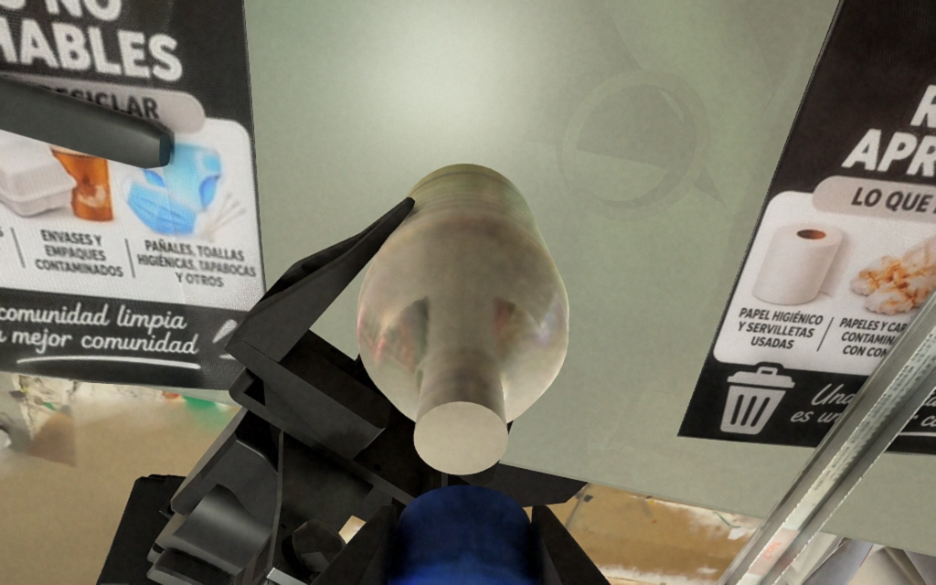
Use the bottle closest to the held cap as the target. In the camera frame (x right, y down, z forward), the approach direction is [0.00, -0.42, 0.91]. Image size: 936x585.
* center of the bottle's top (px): [460, 439]
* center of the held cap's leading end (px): [464, 532]
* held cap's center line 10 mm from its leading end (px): [463, 579]
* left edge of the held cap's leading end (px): [396, 531]
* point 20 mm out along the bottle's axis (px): [459, 505]
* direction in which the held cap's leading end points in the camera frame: [0.00, -0.45, 0.89]
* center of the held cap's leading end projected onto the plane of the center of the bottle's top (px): [465, 447]
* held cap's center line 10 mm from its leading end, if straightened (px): [463, 578]
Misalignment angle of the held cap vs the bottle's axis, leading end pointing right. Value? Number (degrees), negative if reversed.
0.0
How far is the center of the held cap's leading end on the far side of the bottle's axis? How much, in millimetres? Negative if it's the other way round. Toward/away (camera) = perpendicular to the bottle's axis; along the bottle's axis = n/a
2.6
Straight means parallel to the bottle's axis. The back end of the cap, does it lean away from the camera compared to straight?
Yes
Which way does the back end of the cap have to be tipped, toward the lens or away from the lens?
Toward the lens
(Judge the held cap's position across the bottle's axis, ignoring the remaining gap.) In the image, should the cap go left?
Yes
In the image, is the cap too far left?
No
